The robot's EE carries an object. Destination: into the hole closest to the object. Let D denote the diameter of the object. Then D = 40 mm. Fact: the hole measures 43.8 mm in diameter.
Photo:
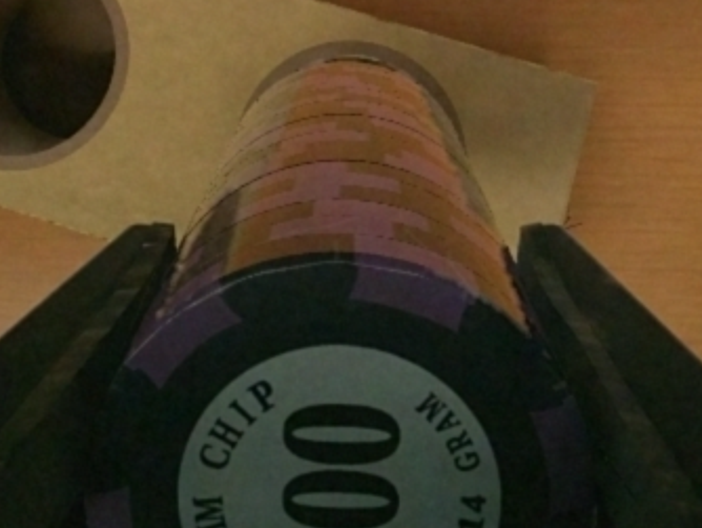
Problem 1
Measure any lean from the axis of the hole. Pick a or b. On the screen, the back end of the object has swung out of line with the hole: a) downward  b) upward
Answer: a
